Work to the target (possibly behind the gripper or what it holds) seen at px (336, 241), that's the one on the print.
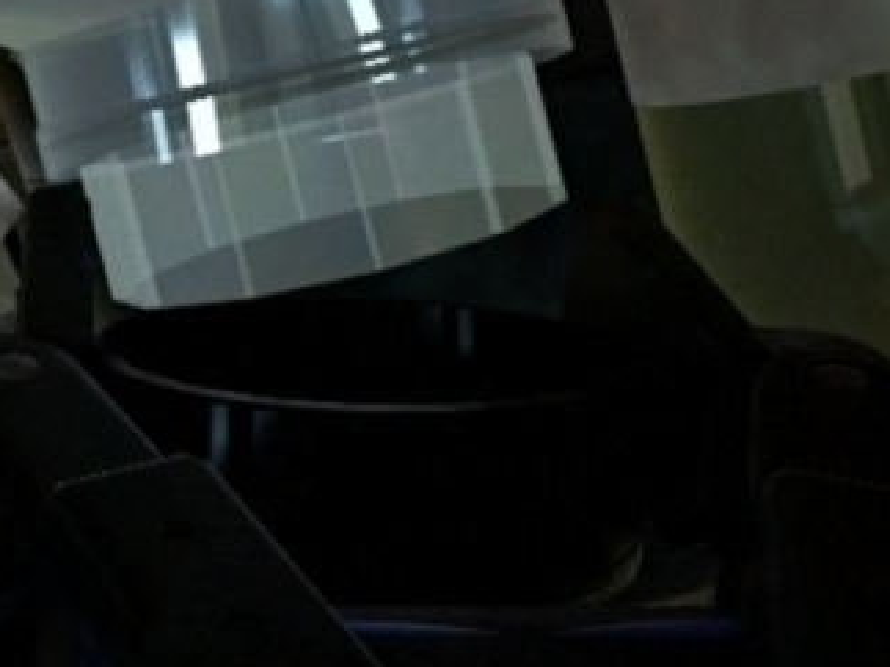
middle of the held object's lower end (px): [356, 344]
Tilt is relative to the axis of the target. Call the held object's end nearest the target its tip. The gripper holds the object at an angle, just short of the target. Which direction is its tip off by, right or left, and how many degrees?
Right, 14 degrees
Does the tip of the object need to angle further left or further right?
Further left
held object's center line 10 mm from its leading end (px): [356, 440]
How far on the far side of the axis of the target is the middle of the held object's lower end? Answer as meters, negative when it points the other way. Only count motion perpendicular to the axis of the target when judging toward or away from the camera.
-0.0074
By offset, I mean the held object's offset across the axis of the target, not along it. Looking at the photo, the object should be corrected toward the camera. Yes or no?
No
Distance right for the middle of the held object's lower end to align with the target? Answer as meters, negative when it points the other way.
0.0006
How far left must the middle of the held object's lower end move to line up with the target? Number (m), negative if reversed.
-0.0006
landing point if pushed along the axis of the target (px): [333, 252]
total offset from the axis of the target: 0.0074 m
